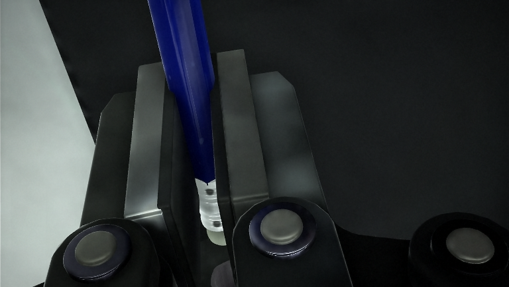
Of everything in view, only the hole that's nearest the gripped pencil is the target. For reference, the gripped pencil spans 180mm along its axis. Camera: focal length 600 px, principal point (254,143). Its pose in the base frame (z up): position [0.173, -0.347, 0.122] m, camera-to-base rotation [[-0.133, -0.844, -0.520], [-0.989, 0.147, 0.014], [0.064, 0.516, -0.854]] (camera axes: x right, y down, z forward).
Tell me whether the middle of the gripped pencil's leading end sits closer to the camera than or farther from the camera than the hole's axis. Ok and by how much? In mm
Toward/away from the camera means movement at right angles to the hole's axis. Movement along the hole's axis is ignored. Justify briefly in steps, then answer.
Leading end at (225,239), hole at (235,275)
Gap along the axis ≈ 6.5 mm
Pushed straight in, it lands at (230,265)
Its miss has a component of 11.7 px farther from the camera
Scale that way ≈ 3.59 px/mm
Offset = 11.7 / 3.59 = 3.3 mm
Answer: farther, 3.3 mm
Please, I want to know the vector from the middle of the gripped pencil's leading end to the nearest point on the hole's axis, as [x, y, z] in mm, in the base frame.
[0.0, -0.8, 3.2]
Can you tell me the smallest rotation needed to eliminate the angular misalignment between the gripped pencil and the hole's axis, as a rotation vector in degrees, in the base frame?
[0, 5, 0]
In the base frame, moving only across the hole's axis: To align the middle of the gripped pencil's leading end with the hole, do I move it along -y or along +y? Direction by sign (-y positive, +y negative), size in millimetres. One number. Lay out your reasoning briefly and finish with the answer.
Move right ≈ 0.5 mm, along [0.00, -0.99, -0.11]
Move farther from the camera ≈ -3.3 mm, along [0.00, 0.11, -0.99]
y: 0.5 × -0.99 + -3.3 × 0.11 = -0.9 mm
Answer: 0.9
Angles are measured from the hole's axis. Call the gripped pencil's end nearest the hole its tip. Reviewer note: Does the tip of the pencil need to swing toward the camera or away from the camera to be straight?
The tip needs to swing 5° toward the camera.
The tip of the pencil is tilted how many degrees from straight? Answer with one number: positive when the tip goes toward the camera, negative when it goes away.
-5°
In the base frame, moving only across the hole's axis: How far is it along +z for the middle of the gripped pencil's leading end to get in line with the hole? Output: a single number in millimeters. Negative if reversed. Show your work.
Move right ≈ 0.5 mm, along [0.00, -0.99, -0.11]
Move farther from the camera ≈ -3.3 mm, along [0.00, 0.11, -0.99]
z: 0.5 × -0.11 + -3.3 × -0.99 = 3.2 mm
Answer: 3.2
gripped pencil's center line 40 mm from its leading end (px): (185,52)
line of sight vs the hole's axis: 47°
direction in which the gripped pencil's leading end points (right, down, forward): [0.12, 0.80, 0.59]
